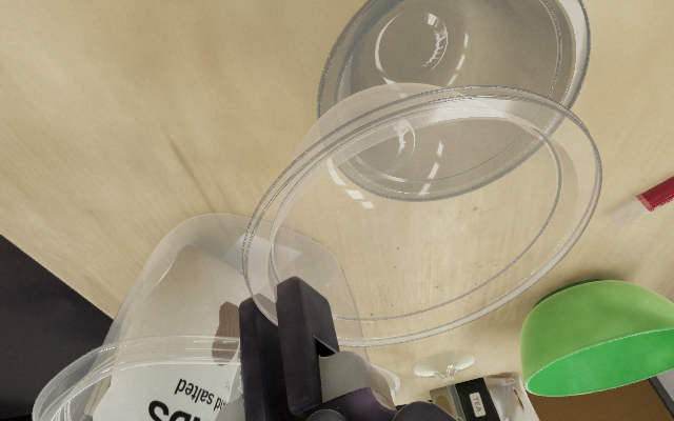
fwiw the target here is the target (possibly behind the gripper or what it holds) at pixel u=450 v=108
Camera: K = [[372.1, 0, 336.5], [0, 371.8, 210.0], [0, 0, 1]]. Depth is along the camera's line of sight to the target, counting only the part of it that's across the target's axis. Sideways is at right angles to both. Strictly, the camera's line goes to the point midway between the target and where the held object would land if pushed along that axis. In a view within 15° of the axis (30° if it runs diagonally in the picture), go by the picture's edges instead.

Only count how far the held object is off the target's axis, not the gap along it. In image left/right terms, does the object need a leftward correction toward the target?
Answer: No
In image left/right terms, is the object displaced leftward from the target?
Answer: Yes
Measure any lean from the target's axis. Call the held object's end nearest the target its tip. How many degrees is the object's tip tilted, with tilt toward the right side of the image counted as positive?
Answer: -5.4°
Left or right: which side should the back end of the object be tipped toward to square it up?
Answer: Left
